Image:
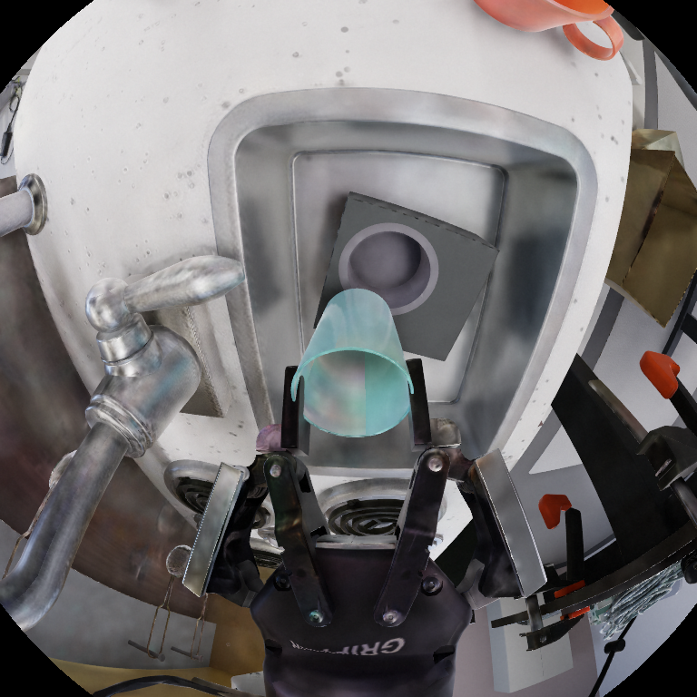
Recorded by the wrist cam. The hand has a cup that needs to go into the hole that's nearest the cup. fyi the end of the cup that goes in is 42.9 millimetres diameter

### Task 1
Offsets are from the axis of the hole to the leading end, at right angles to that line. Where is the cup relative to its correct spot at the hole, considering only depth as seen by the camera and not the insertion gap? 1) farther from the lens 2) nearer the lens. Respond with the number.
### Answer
1

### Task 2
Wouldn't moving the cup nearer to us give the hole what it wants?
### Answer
Yes

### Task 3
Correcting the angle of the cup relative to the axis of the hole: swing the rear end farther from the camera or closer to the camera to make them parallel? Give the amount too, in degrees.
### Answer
1° farther

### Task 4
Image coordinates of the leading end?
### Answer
(357, 318)

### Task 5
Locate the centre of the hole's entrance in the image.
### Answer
(389, 271)

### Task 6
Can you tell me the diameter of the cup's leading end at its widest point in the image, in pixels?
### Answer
67

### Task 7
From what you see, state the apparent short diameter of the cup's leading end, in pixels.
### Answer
59

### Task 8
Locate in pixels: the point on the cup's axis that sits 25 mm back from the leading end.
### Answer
(356, 341)

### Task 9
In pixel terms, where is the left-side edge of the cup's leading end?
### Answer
(324, 321)

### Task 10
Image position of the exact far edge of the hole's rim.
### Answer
(391, 309)

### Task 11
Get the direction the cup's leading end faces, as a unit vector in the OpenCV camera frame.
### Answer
[0.05, -0.55, 0.84]

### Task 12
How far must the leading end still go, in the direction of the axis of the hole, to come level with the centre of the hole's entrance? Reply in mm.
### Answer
5.6 mm

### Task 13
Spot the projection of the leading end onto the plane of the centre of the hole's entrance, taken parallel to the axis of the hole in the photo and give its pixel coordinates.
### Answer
(357, 314)

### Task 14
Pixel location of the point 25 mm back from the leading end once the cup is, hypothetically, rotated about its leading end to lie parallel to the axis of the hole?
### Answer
(356, 342)

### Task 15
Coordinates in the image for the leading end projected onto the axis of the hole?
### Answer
(390, 275)
